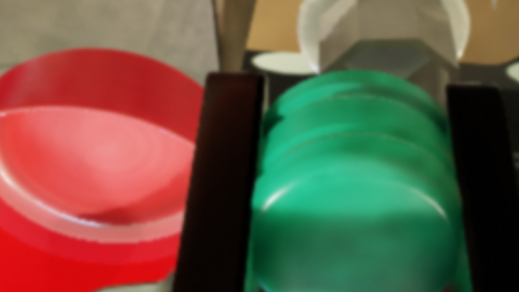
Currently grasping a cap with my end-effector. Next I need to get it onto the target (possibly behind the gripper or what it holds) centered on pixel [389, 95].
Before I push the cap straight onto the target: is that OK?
Not yet. Swing the cap's back end 3° away from the camera, pivoting on its leading end. Move the cap 4.9 mm right. Then guide it straight on.
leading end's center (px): [354, 150]
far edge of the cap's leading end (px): [359, 225]
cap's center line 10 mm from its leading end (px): [355, 208]
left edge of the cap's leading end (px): [253, 156]
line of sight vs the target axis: 41°
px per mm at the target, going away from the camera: 5.6
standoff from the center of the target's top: 10.2 mm
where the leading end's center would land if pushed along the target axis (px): [353, 97]
